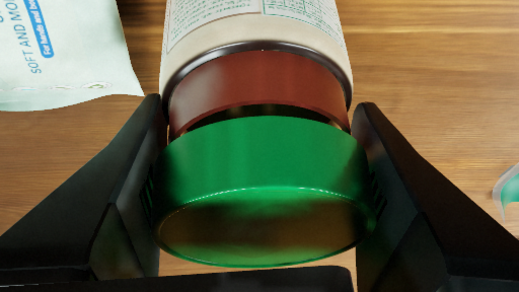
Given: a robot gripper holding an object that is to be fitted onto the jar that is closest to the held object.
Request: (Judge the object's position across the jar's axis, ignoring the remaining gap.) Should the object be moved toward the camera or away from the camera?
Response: toward the camera
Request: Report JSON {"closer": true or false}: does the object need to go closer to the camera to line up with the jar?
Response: {"closer": true}
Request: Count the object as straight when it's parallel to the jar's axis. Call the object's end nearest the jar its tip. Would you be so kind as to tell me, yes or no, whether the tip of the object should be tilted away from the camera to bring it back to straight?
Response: Yes
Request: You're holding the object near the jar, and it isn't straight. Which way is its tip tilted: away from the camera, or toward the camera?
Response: toward
